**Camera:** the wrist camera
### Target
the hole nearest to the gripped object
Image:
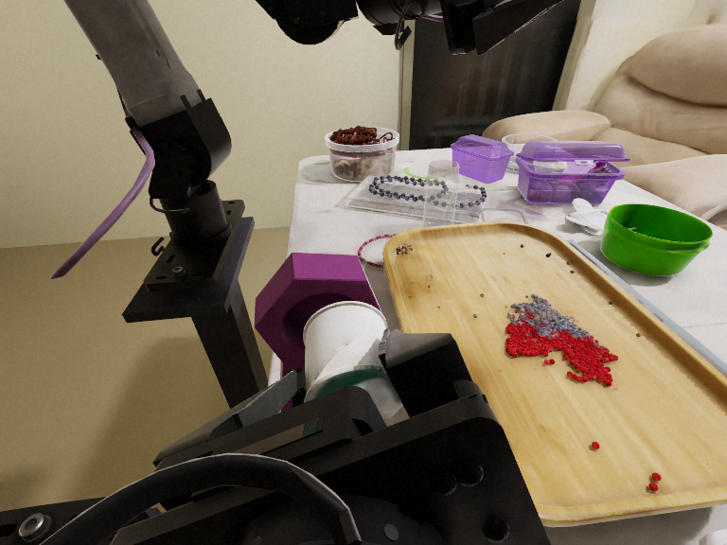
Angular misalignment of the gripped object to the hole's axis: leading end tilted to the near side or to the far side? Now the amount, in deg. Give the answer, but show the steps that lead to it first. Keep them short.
Leading end at [345, 332]
30 mm back along its center line: [352, 375]
If it were straight, that would be at [356, 374]
The difference has a component of 0.4 px to the far side
At about 1.26 px/mm, that's 0.4 / 1.26 = 0.3 mm
Its tail end leans asin(0.3 / 30) = 1° that way, so its leading end points to the near side
Final answer: Near side, 1°
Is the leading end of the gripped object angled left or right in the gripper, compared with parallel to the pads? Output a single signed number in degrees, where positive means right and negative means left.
0
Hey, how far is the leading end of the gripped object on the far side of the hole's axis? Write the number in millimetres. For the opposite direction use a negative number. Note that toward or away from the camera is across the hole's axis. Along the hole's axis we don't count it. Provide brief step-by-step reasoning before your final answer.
Leading end at [345, 332], hole at [324, 326]
Gap along the axis ≈ 14.0 mm
Pushed straight in, it lands at [341, 316]
Its miss has a component of 5.7 px to the near side
Scale that way ≈ 1.2 px/mm
Offset = 5.7 / 1.2 = 4.8 mm
Final answer: -4.8
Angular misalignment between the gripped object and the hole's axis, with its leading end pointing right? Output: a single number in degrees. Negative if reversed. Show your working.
Leading end at [345, 332]
30 mm back along its center line: [352, 375]
If it were straight, that would be at [356, 374]
The difference has a component of 4.4 px left
At about 1.97 px/mm, that's 4.4 / 1.97 = 2.2 mm
Its tail end leans asin(2.2 / 30) = 4° that way, so its leading end points right
Final answer: 4
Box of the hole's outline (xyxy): [280, 292, 365, 356]
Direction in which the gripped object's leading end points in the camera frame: [-0.15, -0.58, 0.80]
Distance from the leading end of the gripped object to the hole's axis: 12.5 mm
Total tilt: 4°
